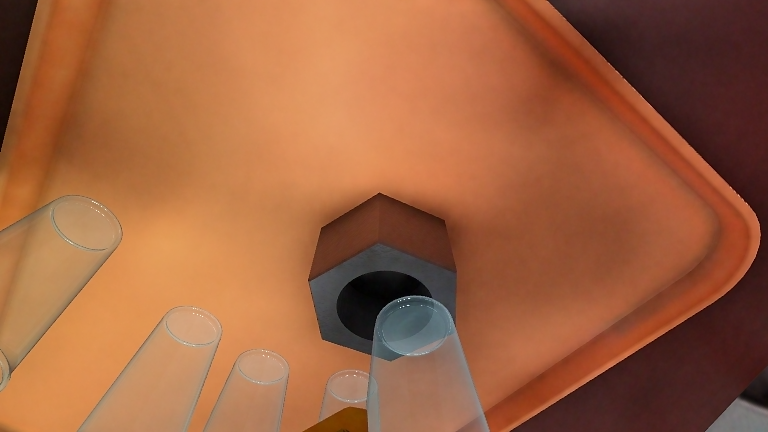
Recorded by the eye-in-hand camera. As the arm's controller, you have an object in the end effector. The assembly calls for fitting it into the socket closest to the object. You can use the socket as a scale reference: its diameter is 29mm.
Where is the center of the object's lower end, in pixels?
(413, 326)
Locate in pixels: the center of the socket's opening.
(385, 308)
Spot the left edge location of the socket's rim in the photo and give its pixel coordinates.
(336, 310)
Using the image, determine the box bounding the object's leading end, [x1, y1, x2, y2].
[374, 295, 453, 355]
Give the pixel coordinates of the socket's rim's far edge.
(387, 342)
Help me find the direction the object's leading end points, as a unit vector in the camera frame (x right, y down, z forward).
[-0.01, -0.44, 0.90]
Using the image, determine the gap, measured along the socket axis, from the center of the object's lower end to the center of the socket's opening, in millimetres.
2.3
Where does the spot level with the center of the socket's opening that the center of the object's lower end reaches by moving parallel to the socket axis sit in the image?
(413, 321)
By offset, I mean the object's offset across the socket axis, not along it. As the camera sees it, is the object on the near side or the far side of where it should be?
the far side
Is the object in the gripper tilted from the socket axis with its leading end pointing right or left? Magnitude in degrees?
0.8° left
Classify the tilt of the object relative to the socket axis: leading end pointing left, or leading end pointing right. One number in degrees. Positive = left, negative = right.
0.8
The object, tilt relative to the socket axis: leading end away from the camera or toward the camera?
Away
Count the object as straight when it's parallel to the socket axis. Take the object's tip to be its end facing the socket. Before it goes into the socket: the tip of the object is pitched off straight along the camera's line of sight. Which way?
Away from the lens
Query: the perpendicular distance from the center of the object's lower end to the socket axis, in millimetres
10.1
